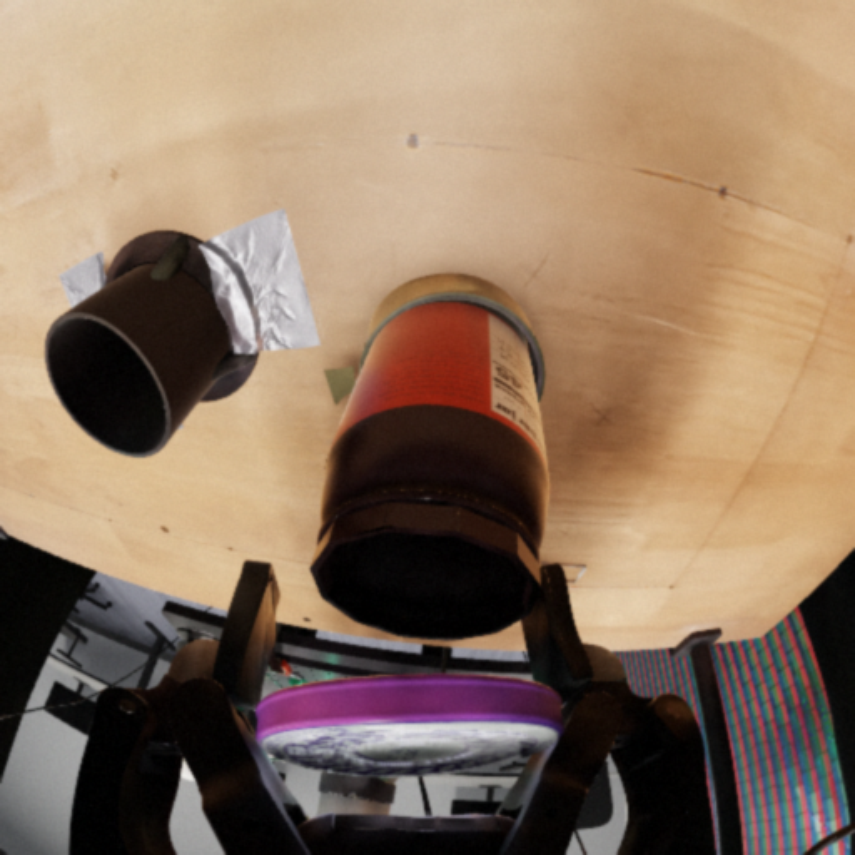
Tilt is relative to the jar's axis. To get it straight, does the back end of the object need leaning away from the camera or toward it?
Away from the camera
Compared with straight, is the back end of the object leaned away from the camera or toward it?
Toward the camera
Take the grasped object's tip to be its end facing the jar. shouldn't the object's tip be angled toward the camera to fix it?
yes
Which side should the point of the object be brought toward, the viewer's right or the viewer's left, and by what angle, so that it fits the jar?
The viewer's right, 9°
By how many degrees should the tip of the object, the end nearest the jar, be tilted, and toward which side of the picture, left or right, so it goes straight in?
9° to the right
